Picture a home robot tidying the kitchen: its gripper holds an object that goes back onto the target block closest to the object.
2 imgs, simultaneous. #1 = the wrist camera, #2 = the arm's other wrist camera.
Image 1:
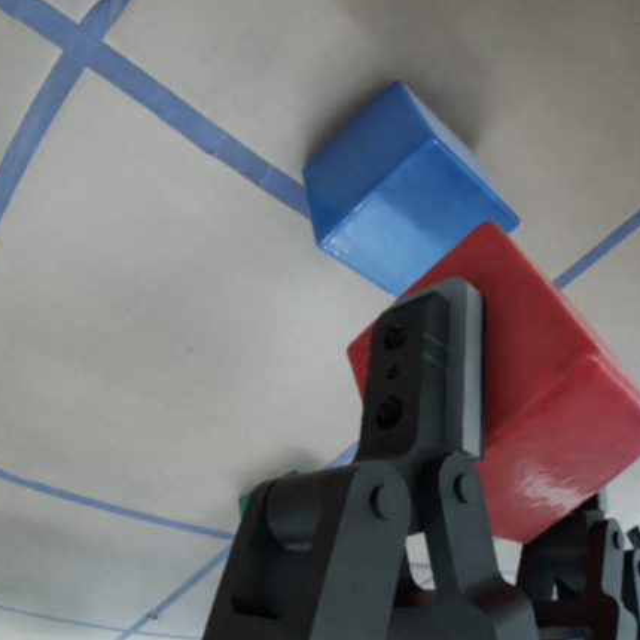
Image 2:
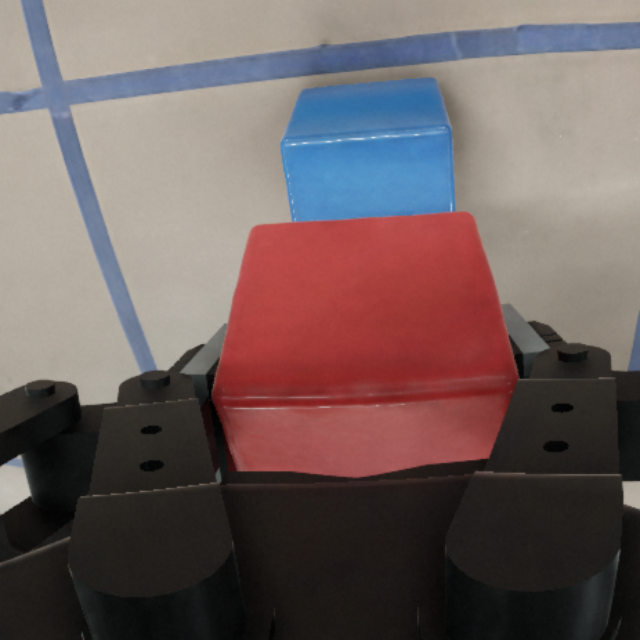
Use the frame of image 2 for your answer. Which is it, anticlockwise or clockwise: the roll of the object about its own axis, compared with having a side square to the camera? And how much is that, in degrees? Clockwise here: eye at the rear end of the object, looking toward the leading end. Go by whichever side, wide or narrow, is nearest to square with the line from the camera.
2 degrees anticlockwise
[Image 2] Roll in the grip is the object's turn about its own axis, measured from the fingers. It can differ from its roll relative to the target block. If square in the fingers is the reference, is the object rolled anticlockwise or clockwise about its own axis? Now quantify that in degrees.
1 degree clockwise
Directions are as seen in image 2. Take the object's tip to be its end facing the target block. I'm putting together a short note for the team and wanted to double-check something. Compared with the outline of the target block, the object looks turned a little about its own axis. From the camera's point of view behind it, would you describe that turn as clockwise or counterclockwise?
Clockwise
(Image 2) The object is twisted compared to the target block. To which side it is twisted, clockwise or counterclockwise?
Clockwise
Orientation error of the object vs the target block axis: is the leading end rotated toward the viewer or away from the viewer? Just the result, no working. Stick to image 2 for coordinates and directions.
Toward
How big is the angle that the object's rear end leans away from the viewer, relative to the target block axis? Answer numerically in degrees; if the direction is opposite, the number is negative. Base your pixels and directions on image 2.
4
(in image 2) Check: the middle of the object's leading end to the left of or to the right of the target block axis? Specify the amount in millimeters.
0.2 mm left
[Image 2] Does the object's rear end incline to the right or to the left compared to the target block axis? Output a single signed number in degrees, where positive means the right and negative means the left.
3
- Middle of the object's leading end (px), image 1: (467, 326)
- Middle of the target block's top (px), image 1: (425, 235)
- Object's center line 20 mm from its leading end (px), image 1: (498, 377)
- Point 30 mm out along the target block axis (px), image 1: (454, 297)
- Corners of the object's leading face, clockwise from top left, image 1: (340, 347), (485, 212), (576, 309), (455, 412)
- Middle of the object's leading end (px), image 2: (367, 298)
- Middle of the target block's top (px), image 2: (372, 213)
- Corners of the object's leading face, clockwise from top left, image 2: (249, 220), (473, 206), (464, 360), (280, 369)
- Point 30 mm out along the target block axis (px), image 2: (369, 271)
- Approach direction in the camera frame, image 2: [0.10, -0.42, 0.90]
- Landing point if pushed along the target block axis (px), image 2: (371, 213)
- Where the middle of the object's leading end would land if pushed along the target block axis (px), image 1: (425, 236)
